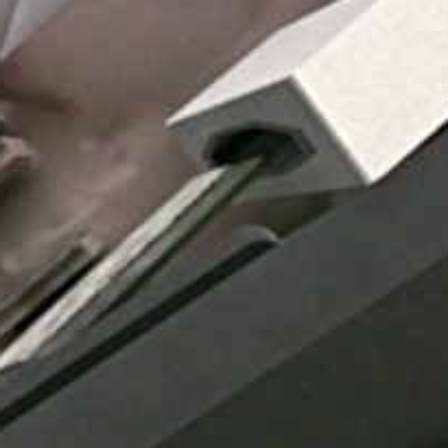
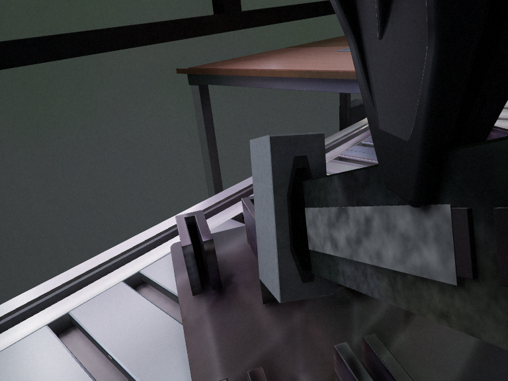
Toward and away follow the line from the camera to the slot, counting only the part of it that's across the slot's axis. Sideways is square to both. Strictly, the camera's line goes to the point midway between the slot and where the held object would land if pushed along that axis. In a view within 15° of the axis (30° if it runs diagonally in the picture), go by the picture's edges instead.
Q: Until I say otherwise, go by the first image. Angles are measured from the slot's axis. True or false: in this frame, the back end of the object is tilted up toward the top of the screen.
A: False

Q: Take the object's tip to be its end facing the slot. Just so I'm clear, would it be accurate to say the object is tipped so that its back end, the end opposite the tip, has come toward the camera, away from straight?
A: Yes

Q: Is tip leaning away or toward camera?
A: away

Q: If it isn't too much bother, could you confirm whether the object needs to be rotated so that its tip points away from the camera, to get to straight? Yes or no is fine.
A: No

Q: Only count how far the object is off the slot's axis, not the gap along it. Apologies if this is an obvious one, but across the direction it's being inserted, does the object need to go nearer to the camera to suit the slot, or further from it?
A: nearer

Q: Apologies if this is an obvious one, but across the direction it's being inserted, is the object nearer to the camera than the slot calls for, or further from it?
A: further

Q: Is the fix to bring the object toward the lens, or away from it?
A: Toward the lens, 1.5 mm.
